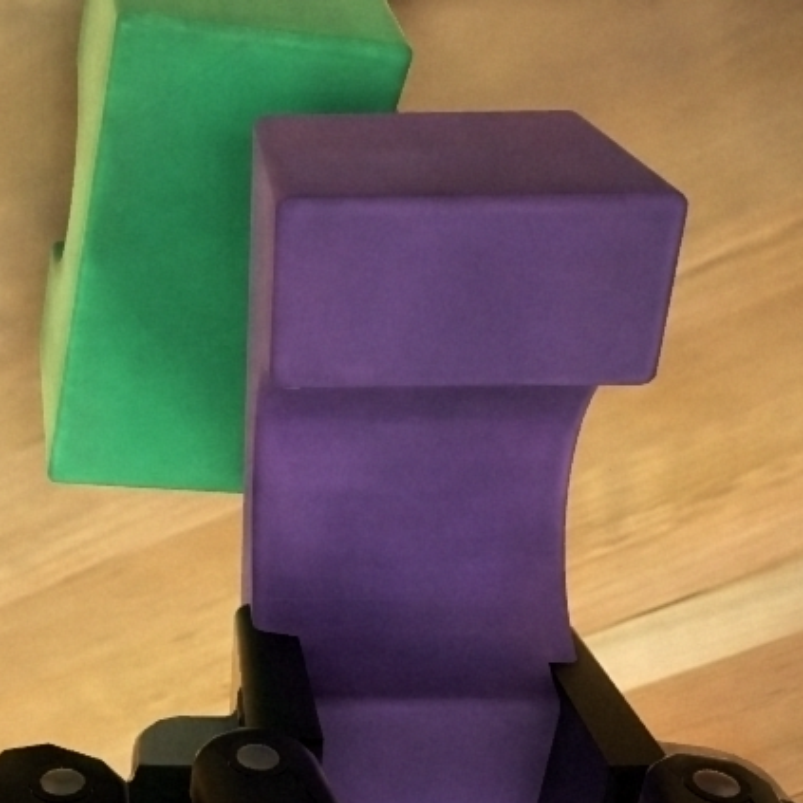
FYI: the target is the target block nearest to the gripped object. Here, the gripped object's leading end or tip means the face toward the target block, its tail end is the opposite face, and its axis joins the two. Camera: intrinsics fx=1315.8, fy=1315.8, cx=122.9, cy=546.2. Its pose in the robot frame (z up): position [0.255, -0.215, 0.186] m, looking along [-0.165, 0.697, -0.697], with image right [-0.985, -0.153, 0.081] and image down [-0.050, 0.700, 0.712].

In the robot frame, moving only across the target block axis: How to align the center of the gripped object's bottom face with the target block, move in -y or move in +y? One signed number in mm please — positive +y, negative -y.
-1.1
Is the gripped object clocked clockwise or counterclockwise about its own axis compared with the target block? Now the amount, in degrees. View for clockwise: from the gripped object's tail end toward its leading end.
Counterclockwise, 10°
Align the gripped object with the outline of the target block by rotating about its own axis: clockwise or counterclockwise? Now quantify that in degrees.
Clockwise, 10°
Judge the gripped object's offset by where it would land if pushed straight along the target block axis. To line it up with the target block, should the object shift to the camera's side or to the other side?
the camera's side
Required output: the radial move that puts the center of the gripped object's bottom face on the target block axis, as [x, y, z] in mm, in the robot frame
[21.7, -1.1, 0.0]
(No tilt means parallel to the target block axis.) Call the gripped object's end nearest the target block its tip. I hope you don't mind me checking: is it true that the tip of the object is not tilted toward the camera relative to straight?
Yes
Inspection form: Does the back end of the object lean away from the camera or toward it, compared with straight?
The back end leans 17° toward the camera.
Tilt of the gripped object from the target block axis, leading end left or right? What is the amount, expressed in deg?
Right, 1°
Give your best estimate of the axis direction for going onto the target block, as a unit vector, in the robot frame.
[0.00, 0.00, -1.00]
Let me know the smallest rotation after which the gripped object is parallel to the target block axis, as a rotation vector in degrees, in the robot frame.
[-15, -9, 0]
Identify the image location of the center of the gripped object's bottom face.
x=389, y=407
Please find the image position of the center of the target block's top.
x=209, y=296
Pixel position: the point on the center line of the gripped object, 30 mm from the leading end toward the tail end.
x=429, y=516
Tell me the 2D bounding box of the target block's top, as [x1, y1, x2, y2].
[45, 14, 420, 500]
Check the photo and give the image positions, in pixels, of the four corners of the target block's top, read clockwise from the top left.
x=117, y=14, x=420, y=50, x=275, y=500, x=45, y=486
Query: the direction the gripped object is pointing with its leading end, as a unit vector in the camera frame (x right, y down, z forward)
[0.03, -0.49, 0.87]
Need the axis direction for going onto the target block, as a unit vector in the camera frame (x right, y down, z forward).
[-0.08, -0.71, 0.70]
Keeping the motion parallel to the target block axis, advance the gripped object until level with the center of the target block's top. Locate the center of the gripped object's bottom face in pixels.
x=357, y=315
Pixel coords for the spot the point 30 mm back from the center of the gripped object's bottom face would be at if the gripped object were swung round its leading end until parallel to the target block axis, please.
x=447, y=575
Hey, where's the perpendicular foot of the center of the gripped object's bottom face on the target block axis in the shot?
x=229, y=389
